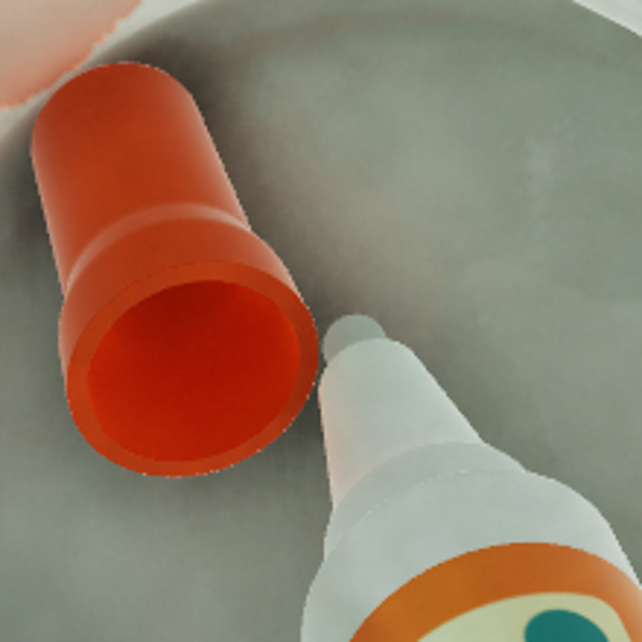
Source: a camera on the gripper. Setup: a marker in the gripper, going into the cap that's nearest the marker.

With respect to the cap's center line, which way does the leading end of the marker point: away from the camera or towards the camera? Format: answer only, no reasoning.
Away
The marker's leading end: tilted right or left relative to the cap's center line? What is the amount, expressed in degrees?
1° right
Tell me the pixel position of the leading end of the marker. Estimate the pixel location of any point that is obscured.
x=349, y=334
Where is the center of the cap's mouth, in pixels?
x=194, y=372
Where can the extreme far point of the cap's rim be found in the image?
x=227, y=450
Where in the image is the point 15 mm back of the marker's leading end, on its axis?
x=414, y=488
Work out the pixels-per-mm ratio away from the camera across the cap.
13.5
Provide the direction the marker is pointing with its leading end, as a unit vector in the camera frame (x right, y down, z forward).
[-0.23, -0.37, 0.90]
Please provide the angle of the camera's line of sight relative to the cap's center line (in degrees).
38
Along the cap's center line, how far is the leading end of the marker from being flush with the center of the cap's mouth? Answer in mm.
2.1 mm
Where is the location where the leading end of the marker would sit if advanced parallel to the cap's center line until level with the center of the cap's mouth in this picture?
x=340, y=314
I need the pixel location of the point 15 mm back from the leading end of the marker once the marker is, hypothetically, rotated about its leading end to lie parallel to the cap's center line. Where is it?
x=422, y=496
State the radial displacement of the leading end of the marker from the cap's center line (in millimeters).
9.3
